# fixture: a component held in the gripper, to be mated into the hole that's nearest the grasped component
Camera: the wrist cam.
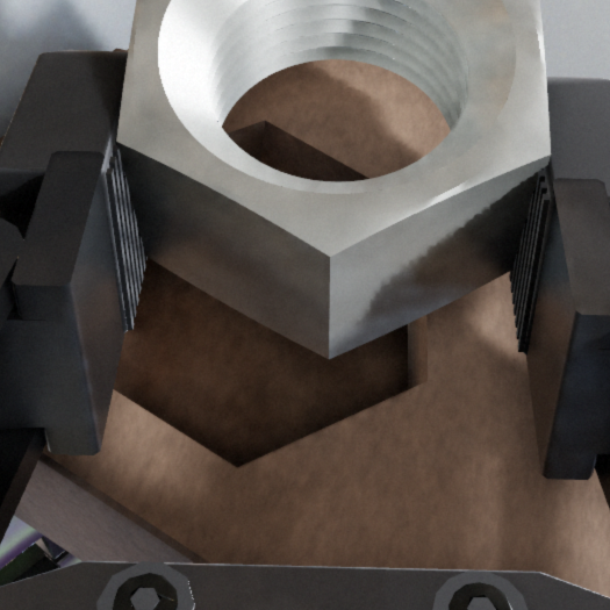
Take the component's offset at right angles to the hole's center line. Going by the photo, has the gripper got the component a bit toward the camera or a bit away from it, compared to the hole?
A bit away from the camera, 6.5 mm.
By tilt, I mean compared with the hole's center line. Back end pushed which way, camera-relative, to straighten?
Away from the camera.
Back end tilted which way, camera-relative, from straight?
Toward the camera.
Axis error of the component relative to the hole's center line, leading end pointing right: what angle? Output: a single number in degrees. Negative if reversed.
5
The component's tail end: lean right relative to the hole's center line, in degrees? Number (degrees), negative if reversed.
-5
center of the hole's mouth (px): [252, 277]
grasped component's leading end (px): [335, 175]
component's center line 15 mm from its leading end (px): [337, 74]
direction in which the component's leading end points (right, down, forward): [-0.02, 0.53, 0.85]
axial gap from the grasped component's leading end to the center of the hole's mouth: 9.2 mm
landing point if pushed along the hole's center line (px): [325, 231]
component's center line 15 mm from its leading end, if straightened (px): [355, 66]
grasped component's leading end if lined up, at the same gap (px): [258, 222]
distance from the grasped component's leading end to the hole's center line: 9.0 mm
